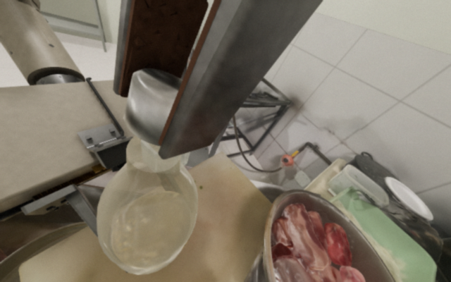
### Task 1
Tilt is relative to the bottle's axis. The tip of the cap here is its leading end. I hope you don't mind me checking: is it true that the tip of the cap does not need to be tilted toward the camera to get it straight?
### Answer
Yes
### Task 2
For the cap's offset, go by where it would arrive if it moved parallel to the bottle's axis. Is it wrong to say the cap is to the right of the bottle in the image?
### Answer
Yes
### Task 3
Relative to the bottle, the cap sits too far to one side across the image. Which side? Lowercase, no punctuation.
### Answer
left
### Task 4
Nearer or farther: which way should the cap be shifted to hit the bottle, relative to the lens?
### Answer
Nearer
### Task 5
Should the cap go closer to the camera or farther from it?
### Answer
Closer
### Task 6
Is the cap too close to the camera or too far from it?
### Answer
Too far
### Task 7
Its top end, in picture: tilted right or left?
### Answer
right
